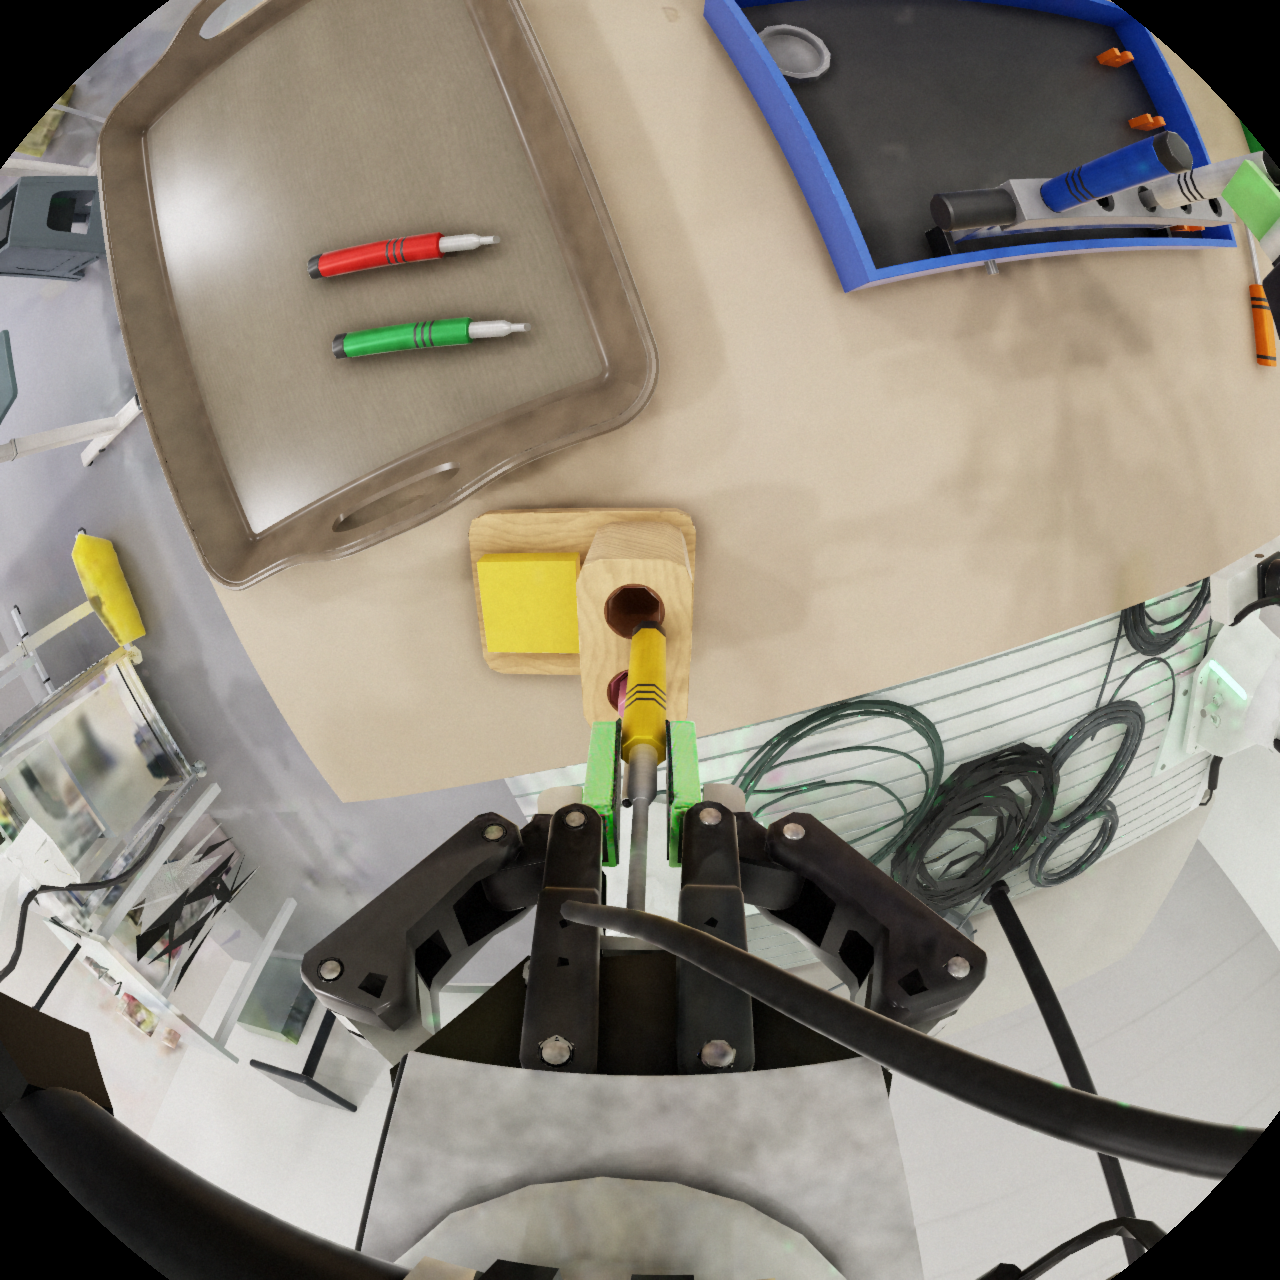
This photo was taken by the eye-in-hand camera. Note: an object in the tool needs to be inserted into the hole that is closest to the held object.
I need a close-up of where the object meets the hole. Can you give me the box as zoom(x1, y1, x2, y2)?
zoom(570, 560, 730, 720)
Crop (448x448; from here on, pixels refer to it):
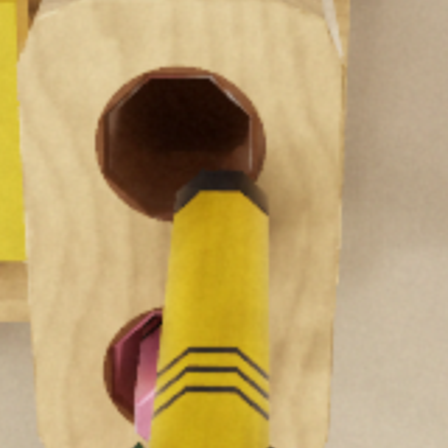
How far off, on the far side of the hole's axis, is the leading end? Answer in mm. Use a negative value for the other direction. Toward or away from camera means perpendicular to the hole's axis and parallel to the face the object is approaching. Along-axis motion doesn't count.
+8.2
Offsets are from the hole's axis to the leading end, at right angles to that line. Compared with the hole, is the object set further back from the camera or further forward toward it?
Further back
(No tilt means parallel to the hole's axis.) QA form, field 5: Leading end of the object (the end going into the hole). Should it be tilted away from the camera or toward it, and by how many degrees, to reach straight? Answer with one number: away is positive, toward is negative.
1.7°
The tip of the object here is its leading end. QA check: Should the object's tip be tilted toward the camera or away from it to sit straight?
The tip should be tilted 1.7° away from the camera.
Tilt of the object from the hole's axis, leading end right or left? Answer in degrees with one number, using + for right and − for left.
+0.3
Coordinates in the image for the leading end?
[222, 207]
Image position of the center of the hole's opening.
[180, 146]
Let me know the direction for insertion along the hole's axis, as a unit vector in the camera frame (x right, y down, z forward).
[0.03, -0.44, 0.90]
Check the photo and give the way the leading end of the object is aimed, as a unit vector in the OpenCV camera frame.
[0.04, -0.47, 0.88]
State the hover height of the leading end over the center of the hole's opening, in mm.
2.1
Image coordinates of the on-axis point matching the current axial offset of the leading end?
[179, 152]
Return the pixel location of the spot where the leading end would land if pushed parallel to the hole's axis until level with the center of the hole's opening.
[222, 201]
